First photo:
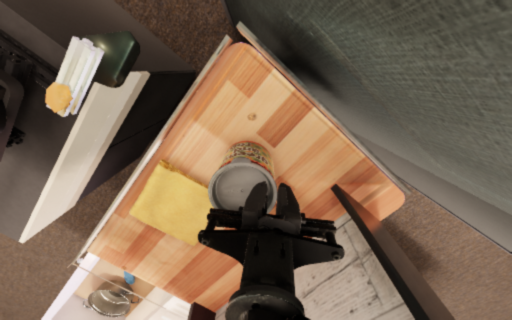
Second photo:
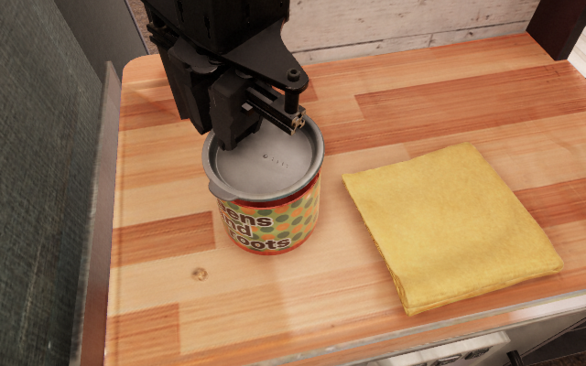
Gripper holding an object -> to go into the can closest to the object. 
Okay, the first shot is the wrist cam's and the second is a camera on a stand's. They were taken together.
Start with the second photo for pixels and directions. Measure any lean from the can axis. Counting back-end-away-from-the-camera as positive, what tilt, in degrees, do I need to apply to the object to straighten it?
2 degrees

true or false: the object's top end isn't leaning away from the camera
true

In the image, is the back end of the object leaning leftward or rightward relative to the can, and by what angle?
Leftward, 3°

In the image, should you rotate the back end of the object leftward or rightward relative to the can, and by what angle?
Rightward, 3°
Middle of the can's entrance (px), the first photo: (243,187)
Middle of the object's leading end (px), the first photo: (243,190)
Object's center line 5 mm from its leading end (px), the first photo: (242,193)
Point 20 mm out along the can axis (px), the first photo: (241,199)
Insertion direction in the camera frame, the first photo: [0.03, -0.41, 0.91]
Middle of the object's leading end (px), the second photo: (264,155)
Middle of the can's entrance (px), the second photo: (264,161)
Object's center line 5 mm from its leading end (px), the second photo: (263,149)
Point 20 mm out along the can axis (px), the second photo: (262,137)
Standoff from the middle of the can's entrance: 5.5 mm
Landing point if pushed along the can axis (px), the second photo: (265,161)
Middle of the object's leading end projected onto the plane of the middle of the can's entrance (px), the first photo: (243,187)
